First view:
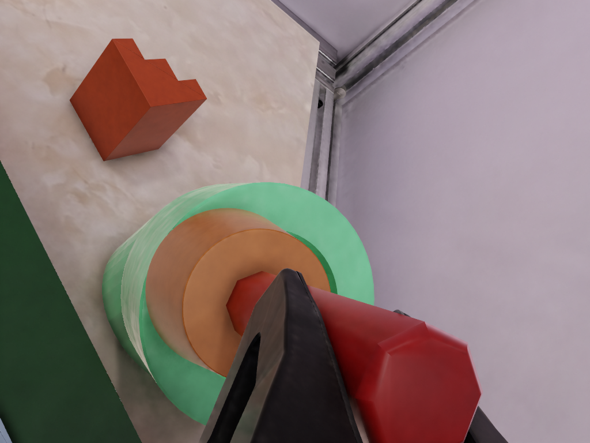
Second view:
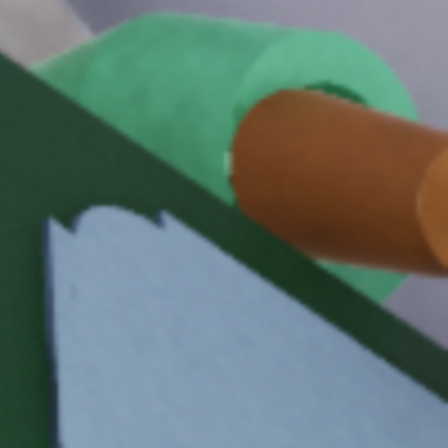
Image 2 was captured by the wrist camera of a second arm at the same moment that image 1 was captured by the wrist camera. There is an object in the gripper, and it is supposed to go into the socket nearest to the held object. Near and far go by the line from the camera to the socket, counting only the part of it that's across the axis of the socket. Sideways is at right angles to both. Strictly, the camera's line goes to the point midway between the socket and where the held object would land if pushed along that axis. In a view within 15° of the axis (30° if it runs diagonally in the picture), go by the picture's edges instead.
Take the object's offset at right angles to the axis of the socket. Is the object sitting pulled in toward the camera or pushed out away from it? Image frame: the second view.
Pulled in toward the camera, 22.1 mm.
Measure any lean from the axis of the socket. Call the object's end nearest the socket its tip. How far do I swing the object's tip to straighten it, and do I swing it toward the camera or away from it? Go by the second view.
8°, toward the camera
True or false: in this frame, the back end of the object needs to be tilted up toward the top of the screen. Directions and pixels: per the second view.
True
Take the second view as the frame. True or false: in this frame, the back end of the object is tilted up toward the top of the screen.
False
